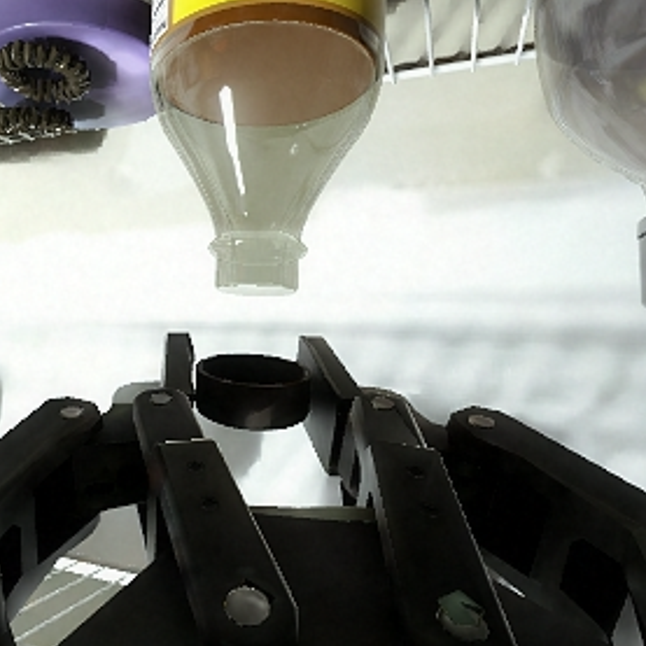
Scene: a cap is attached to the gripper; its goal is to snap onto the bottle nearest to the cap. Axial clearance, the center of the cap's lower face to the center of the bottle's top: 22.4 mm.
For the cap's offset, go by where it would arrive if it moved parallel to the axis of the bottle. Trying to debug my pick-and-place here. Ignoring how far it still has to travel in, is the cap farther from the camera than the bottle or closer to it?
Closer

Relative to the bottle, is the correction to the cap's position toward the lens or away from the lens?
Away from the lens

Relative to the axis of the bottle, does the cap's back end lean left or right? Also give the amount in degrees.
left, 1°

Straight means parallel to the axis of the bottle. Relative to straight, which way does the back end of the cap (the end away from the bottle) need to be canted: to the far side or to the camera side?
Camera side

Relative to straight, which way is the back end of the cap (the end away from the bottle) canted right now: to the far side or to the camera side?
Far side

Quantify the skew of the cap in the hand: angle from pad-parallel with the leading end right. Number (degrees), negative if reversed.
0
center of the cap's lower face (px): (253, 368)
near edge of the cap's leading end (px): (252, 385)
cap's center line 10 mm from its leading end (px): (251, 404)
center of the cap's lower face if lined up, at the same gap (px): (252, 368)
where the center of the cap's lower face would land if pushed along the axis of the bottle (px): (256, 283)
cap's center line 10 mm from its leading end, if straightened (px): (251, 406)
